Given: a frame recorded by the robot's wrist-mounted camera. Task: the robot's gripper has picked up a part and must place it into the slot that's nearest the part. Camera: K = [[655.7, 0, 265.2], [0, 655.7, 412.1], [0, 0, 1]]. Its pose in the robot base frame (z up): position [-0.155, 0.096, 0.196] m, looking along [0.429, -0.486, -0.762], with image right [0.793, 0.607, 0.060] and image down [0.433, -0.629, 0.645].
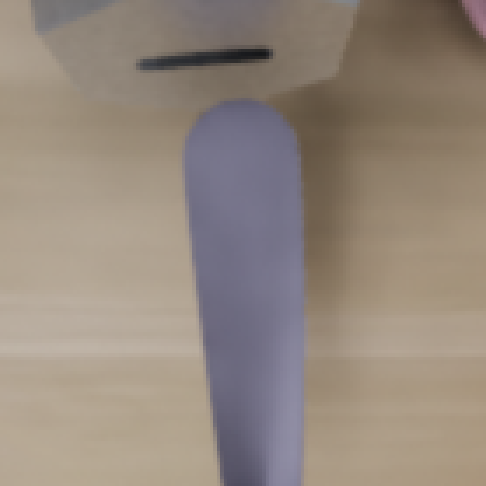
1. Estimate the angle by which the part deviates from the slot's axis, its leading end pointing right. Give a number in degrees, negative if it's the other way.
3
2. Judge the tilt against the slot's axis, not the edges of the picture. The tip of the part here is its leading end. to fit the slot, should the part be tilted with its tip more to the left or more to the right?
left
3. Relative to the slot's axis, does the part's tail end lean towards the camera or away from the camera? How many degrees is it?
away, 1°
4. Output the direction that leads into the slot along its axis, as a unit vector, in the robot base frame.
[-0.56, 0.62, -0.55]
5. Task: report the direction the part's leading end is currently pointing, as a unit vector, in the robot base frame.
[-0.51, 0.67, -0.54]
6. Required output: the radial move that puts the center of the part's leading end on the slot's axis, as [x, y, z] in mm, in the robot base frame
[-4.5, -2.6, 1.6]
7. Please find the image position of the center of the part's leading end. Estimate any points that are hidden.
[240, 100]
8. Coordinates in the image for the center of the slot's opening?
[204, 59]
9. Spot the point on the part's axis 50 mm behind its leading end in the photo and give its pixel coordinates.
[251, 400]
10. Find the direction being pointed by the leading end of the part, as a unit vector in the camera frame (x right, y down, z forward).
[-0.03, -0.99, -0.14]
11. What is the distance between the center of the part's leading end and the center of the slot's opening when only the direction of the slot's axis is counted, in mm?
6 mm
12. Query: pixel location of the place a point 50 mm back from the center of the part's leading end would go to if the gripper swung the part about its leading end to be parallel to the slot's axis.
[269, 399]
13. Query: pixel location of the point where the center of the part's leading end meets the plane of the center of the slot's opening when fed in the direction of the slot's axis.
[236, 60]
